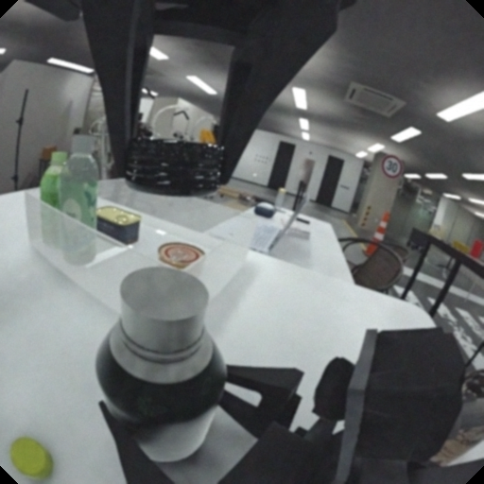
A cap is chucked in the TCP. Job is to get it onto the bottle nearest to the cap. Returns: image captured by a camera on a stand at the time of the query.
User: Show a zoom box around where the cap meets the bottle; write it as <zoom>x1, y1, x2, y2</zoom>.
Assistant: <zoom>10, 140, 280, 410</zoom>
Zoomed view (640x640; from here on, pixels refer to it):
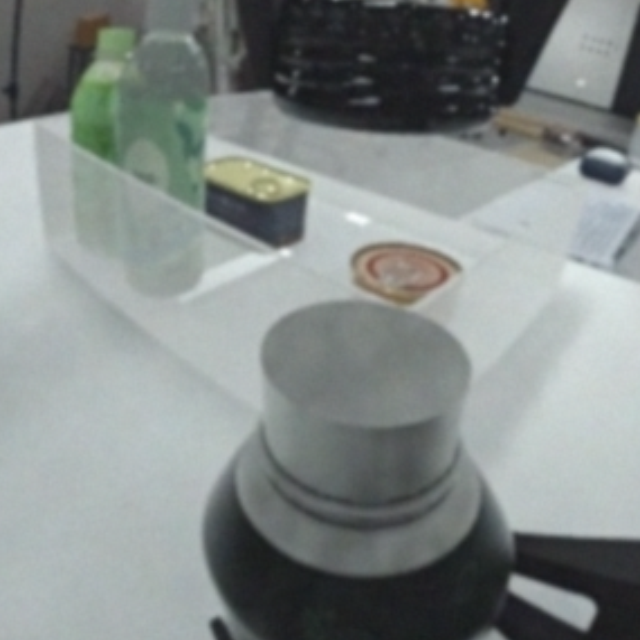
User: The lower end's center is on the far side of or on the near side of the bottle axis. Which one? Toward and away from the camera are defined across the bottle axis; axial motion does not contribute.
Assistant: Far side
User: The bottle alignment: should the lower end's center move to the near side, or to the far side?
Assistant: Near side
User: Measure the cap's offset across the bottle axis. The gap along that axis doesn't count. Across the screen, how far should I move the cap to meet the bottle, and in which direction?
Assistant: 2.1 mm to the right
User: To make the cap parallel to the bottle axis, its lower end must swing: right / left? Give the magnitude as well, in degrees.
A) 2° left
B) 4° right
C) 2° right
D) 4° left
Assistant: D
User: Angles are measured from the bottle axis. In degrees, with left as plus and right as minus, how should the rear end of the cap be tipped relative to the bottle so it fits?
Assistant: -4°
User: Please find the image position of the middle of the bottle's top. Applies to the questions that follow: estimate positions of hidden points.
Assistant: (366, 353)
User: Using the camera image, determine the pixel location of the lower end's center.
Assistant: (384, 111)
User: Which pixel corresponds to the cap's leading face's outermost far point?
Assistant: (388, 94)
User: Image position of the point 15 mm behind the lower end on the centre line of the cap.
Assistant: (394, 23)
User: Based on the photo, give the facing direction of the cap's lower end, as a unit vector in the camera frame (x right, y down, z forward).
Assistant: [-0.17, 0.91, 0.38]
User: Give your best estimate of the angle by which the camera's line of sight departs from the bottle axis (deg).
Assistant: 55°
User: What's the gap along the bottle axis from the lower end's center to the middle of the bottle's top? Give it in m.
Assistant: 0.0337 m
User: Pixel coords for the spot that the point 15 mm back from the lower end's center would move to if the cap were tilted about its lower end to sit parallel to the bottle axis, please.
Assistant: (401, 24)
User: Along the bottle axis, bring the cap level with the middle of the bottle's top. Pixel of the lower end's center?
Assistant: (360, 287)
